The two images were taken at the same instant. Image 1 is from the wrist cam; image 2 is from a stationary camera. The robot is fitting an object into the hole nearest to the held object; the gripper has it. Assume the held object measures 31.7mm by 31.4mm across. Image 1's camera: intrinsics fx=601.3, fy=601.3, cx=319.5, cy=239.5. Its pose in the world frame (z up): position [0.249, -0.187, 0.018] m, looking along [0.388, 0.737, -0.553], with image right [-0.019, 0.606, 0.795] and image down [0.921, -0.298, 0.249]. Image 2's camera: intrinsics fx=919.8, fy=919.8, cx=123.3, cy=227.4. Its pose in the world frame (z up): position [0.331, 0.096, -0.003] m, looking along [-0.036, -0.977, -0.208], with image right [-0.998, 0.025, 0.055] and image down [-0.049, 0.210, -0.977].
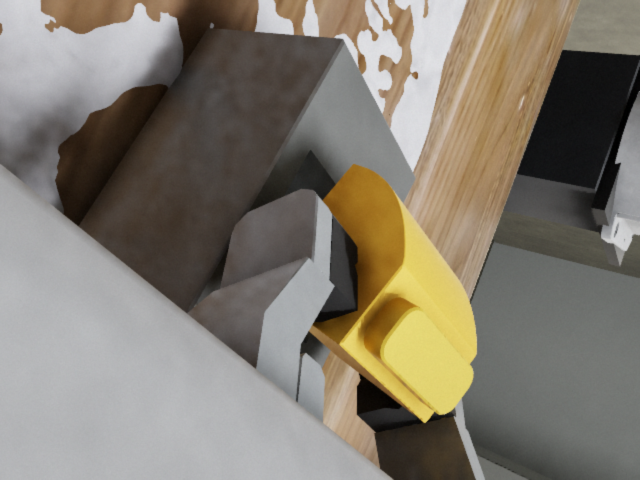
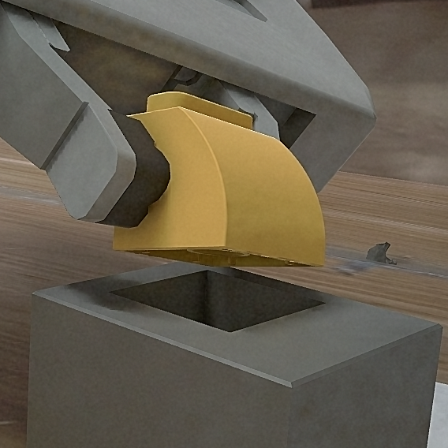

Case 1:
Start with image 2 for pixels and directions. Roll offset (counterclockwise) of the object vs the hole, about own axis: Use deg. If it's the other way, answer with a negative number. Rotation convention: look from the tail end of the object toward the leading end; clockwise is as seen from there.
-4

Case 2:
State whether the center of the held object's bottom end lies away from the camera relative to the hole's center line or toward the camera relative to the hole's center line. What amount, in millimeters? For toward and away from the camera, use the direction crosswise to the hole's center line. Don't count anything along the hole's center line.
1.6 mm toward

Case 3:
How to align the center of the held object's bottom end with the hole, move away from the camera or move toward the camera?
Away

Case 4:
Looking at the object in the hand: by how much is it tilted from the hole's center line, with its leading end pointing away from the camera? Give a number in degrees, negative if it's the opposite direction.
-19

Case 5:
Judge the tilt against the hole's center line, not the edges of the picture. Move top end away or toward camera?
toward

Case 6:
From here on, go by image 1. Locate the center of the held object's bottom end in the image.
[344, 265]

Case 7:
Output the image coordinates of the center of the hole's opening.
[308, 253]

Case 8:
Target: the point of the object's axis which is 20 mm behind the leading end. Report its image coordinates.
[407, 299]

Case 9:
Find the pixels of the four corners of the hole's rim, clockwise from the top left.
[310, 149], [366, 225], [306, 343], [232, 288]

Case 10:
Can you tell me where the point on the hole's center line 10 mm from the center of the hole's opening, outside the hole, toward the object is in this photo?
[345, 265]

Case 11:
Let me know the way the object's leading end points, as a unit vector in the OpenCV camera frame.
[-0.56, -0.29, 0.77]

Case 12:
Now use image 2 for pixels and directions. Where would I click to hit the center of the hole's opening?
[217, 297]

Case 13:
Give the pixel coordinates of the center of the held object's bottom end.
[217, 258]

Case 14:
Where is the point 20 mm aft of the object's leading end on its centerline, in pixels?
[224, 164]

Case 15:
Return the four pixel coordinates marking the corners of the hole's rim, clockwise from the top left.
[107, 292], [207, 269], [326, 303], [230, 332]

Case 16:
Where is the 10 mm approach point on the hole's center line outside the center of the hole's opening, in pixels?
[221, 251]

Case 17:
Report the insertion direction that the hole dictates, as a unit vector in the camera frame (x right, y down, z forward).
[-0.06, 0.98, 0.21]

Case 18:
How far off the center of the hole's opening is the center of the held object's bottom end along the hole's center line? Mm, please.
8.9 mm

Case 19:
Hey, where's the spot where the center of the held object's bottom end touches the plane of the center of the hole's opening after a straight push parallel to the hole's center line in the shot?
[214, 299]

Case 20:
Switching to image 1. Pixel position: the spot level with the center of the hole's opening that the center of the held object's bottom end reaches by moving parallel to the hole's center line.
[312, 254]

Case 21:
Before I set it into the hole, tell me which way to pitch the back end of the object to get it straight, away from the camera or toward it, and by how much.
Away from the camera by 17°
